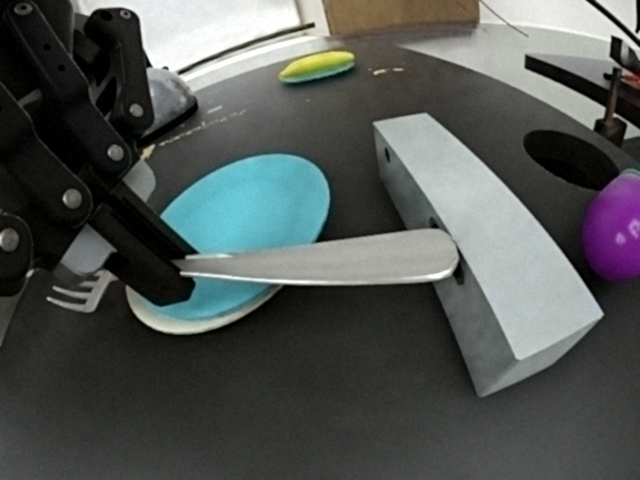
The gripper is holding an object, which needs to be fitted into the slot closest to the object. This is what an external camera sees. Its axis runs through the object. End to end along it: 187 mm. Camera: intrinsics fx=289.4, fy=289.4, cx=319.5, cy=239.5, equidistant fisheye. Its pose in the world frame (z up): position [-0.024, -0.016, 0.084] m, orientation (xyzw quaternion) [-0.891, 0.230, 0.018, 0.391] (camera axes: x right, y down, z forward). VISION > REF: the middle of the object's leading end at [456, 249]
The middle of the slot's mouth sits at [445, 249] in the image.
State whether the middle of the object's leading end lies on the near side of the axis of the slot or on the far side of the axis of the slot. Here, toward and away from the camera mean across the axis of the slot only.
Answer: near side

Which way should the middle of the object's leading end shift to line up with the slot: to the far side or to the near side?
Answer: far side

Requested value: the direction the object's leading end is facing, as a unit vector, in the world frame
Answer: [0.86, -0.50, 0.05]

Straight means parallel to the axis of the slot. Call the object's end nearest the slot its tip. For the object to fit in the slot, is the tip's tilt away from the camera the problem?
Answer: No

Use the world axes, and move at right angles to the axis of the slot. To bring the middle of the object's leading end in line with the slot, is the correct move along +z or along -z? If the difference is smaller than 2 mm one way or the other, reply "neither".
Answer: -z

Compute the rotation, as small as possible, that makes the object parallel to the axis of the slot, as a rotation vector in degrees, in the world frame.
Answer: [1, 3, 13]

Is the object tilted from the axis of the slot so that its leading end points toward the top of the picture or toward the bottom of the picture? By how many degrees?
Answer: down, 9°

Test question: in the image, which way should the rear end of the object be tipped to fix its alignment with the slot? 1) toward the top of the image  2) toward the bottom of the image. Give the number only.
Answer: 2

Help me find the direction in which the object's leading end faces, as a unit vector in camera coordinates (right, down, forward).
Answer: [0.96, -0.11, -0.26]

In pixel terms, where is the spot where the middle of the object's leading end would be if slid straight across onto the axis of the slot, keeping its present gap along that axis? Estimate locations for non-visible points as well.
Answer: [439, 251]
